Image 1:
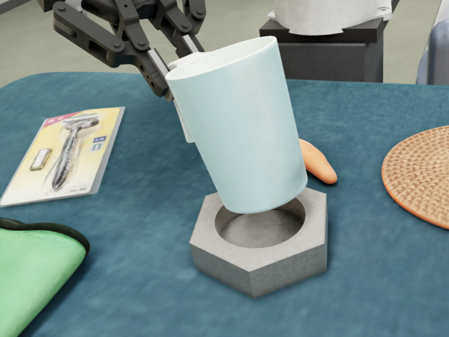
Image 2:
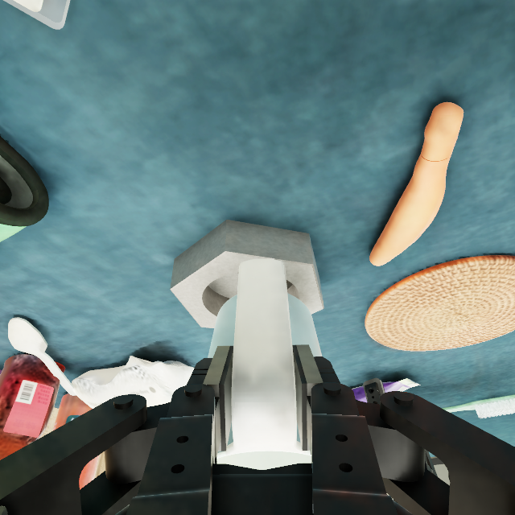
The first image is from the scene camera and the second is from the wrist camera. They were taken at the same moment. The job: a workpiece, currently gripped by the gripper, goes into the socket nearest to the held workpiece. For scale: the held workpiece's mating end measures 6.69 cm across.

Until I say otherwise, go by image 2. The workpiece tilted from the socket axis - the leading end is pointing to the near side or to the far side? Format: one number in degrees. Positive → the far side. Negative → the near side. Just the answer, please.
+15
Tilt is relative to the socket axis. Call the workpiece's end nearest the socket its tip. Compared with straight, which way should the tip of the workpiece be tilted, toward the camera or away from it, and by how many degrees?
Toward the camera, 15°
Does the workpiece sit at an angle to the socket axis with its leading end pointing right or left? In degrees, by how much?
right, 1 degree
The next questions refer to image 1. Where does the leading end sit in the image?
[265, 192]
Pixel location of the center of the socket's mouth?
[259, 217]
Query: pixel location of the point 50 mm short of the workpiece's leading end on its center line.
[244, 130]
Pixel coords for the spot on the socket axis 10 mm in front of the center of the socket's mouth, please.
[257, 206]
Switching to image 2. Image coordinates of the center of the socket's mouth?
[250, 300]
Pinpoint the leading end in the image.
[264, 322]
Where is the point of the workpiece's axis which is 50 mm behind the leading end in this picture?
[265, 387]
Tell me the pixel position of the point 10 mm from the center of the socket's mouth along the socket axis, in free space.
[250, 312]
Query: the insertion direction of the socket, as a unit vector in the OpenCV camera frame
[-0.02, -0.79, 0.62]
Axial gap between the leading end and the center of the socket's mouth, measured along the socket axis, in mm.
18 mm
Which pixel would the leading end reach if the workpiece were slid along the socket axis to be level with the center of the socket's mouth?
[263, 299]
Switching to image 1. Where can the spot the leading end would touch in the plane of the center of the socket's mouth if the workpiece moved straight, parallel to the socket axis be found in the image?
[268, 211]
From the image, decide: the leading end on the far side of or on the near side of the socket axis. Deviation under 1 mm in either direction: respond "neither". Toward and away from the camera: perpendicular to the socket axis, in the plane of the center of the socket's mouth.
far side
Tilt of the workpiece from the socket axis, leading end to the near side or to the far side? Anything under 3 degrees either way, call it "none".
near side
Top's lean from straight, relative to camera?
12° away from the camera.
